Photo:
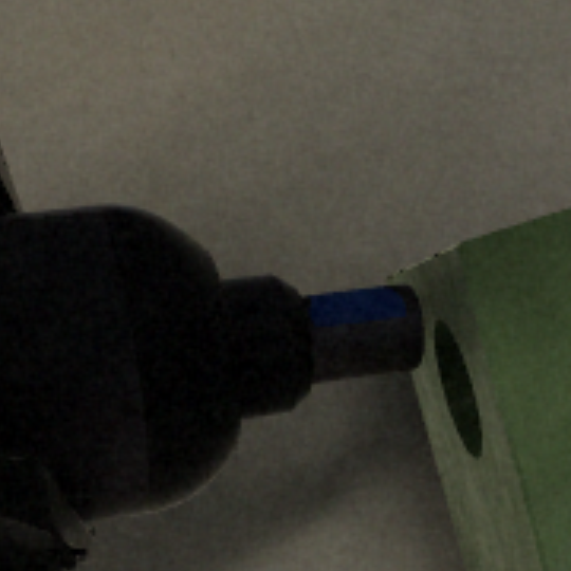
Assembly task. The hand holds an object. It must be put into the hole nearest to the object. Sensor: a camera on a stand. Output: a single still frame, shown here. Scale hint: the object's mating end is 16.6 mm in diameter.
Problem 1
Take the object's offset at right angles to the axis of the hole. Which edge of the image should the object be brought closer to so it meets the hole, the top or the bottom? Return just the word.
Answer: bottom

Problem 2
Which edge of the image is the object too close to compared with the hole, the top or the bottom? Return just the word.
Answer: top

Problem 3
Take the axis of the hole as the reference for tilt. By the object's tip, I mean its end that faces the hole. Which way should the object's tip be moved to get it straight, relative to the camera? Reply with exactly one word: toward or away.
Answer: toward

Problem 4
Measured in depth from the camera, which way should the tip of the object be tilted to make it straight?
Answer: Toward the camera

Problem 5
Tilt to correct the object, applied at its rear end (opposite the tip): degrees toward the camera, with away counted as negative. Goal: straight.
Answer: -8°

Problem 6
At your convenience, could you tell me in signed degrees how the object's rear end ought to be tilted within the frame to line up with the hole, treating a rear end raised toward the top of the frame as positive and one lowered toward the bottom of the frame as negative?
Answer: -9°

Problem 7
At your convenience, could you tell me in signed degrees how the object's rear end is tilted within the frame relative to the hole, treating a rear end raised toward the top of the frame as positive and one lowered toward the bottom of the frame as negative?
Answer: +9°

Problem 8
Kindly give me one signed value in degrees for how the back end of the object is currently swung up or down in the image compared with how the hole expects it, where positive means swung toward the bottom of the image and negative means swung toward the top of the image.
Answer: -9°
